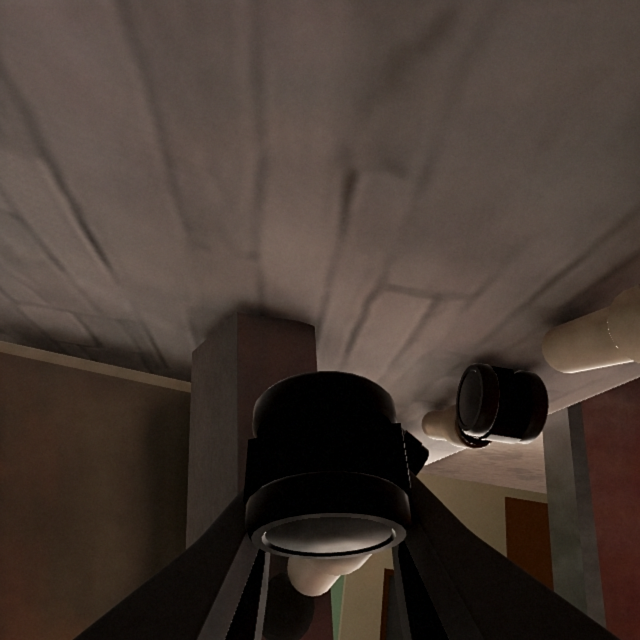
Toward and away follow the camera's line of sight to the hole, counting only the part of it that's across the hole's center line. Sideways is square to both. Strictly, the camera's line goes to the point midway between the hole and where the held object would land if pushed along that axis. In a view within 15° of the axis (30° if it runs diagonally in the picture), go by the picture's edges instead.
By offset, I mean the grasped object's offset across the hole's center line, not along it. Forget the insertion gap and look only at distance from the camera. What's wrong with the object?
Too far from the camera.

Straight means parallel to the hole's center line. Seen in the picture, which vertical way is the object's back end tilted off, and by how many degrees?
Up, 12°

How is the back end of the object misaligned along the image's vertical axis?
Tilted up

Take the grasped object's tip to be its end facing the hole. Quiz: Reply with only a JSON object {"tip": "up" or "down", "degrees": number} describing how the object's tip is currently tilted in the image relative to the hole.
{"tip": "down", "degrees": 12}

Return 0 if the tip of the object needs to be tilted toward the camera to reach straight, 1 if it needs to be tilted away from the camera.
0

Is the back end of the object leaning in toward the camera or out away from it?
toward

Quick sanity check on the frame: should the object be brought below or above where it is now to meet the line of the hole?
Below

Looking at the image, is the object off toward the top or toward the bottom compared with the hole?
It's off toward the top of the image.

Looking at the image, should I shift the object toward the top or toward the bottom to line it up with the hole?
Shift it toward the bottom of the image.
